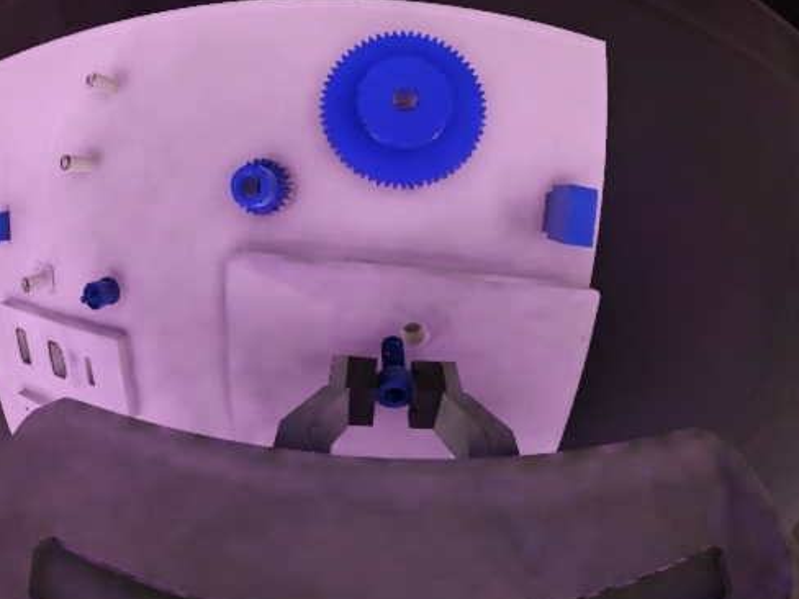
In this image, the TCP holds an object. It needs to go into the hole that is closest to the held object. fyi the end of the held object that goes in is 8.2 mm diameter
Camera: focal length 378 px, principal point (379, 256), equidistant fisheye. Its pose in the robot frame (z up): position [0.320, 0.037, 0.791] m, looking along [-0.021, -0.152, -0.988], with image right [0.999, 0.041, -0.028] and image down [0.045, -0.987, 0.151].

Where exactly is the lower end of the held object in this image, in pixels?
(392, 343)
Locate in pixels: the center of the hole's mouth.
(413, 333)
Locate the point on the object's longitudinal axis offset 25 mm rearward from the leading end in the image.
(393, 390)
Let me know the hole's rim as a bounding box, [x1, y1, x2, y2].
[401, 322, 425, 344]
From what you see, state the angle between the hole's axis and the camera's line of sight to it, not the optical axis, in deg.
20.7 degrees
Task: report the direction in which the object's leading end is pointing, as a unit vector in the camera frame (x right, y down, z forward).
[0.01, -0.41, 0.91]
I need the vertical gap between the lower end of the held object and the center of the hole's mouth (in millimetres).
1.3 mm
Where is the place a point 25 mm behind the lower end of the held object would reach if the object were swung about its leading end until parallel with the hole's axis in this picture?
(392, 372)
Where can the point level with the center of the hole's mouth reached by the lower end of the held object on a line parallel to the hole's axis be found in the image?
(392, 342)
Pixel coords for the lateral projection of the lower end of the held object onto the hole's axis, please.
(413, 335)
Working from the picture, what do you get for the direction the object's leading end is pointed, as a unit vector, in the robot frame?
[-0.03, 0.27, -0.96]
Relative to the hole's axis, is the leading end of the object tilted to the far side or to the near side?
Near side
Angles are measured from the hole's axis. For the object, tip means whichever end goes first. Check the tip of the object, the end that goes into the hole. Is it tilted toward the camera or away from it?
Toward the camera
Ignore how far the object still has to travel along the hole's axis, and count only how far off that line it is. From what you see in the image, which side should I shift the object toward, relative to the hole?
The right
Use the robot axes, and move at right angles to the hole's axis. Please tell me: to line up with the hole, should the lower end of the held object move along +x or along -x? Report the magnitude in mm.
+x, 7.9 mm
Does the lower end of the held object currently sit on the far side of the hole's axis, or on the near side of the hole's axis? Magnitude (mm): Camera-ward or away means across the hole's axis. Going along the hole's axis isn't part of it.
Far side, 2.6 mm
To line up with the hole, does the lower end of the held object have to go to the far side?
No
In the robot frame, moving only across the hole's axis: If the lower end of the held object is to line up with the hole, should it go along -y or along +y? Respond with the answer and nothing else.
+y
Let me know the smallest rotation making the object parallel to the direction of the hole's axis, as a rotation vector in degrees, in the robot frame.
[-16, -2, 0]
